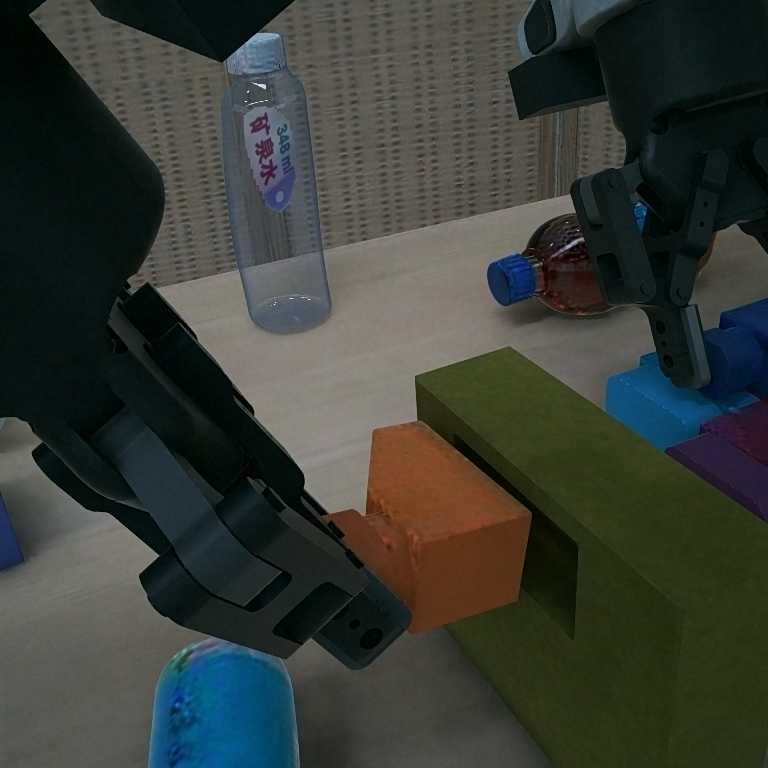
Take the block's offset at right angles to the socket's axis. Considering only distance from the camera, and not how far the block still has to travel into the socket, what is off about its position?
It is too far from the camera

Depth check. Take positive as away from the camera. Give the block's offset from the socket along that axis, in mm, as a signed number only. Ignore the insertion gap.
+11.5

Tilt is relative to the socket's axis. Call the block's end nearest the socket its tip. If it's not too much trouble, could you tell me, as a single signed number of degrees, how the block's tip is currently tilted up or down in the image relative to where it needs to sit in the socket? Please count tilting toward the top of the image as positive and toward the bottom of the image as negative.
-5.4°

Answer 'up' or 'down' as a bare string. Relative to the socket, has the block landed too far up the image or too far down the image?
up

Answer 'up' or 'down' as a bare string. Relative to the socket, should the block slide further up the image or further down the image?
down

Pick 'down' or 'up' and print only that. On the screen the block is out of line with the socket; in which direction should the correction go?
down

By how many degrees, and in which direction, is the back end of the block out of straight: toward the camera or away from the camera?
8.4°, toward the camera
